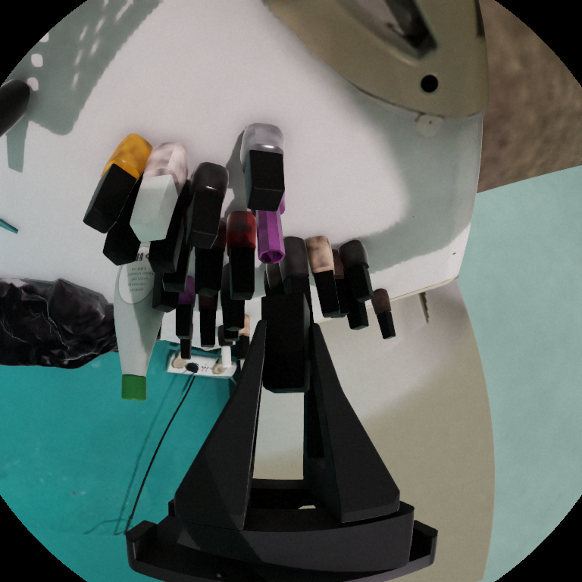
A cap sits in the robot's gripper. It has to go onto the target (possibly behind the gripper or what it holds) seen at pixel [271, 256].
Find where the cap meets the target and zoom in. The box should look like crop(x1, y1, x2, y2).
crop(140, 120, 410, 390)
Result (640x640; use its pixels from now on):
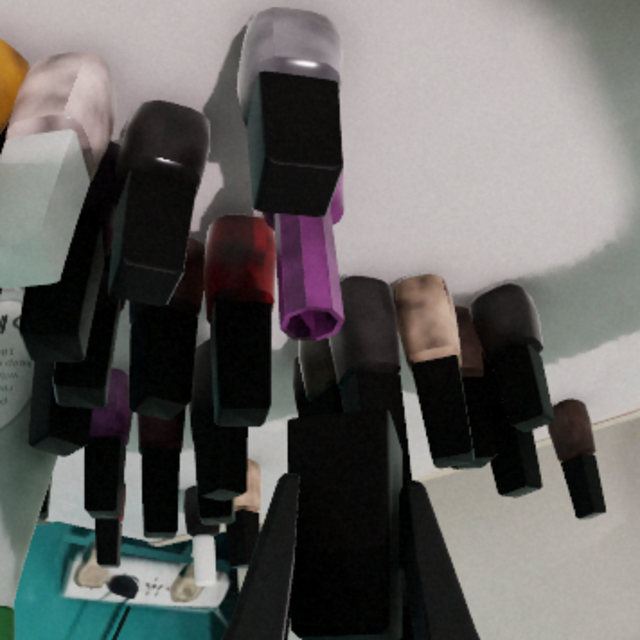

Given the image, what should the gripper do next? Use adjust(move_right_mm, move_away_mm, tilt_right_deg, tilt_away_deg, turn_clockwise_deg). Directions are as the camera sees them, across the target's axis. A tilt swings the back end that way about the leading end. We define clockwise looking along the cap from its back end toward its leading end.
adjust(-5.1, 6.5, 6, 7, 0)

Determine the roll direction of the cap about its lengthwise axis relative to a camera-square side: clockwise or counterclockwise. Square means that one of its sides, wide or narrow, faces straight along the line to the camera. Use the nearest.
Counterclockwise

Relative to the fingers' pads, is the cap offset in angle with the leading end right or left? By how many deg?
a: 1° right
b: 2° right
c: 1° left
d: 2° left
d
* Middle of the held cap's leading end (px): (347, 437)
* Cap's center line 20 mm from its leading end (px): (347, 533)
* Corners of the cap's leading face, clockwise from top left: (284, 419), (388, 407), (403, 454), (313, 463)
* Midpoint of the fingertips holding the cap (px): (349, 488)
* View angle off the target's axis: 57°
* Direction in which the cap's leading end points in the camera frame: [-0.01, -0.85, 0.52]
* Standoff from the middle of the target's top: 31.6 mm
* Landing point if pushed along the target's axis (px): (332, 306)
